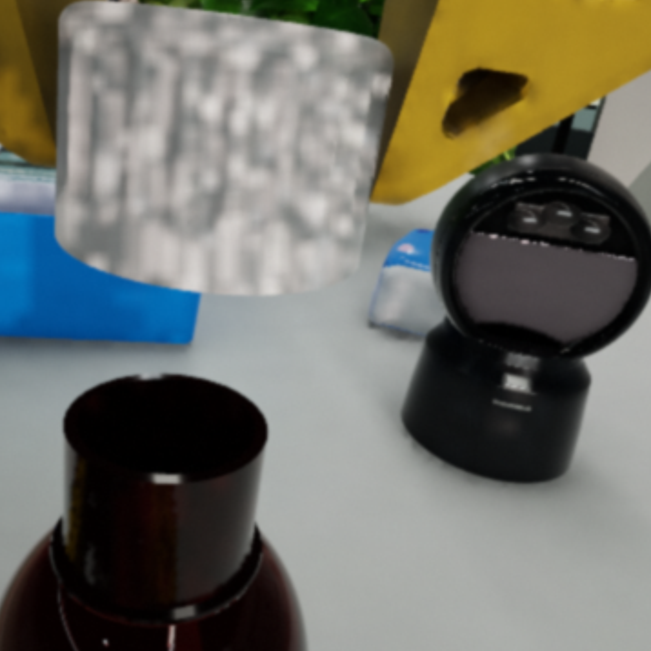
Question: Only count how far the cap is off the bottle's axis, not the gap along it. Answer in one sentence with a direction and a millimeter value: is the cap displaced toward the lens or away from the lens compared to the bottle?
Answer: It is displaced 8.0 mm toward the lens.

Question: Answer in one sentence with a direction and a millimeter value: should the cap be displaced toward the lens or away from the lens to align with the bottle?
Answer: It should be displaced 8.0 mm away from the lens.

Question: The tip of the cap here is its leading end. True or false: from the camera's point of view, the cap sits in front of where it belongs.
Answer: True

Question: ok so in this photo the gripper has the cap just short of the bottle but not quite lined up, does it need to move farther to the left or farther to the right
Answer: farther to the left

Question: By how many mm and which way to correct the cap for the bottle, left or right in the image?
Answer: 3.0 mm left

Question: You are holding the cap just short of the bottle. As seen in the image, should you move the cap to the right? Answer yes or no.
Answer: No
